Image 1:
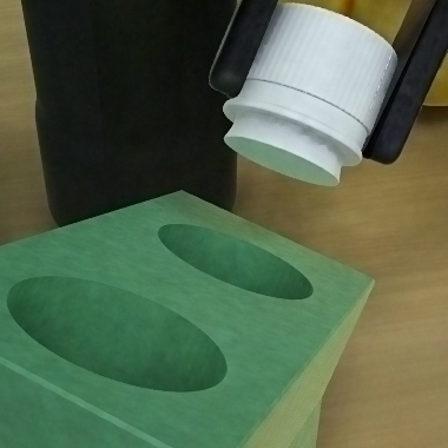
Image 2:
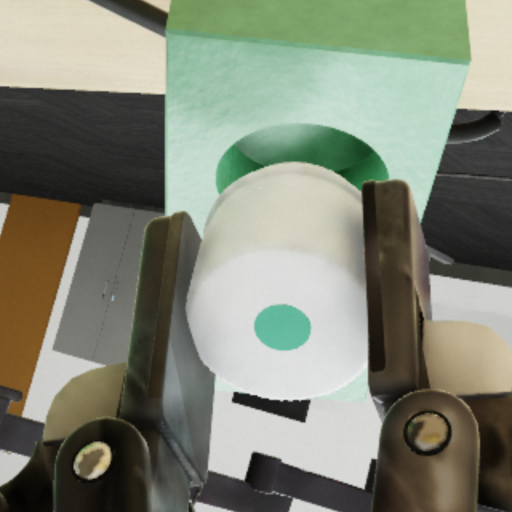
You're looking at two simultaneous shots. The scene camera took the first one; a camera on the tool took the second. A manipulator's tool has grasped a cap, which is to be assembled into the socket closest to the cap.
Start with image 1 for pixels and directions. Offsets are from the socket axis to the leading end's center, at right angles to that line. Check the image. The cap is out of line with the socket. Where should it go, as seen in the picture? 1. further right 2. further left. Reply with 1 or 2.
2
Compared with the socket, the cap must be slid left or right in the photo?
Left
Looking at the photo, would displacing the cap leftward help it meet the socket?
Yes
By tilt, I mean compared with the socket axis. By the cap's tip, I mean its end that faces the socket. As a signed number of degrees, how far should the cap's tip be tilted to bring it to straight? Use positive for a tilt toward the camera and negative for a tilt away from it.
-20°
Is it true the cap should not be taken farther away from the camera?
Yes
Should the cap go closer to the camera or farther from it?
Closer
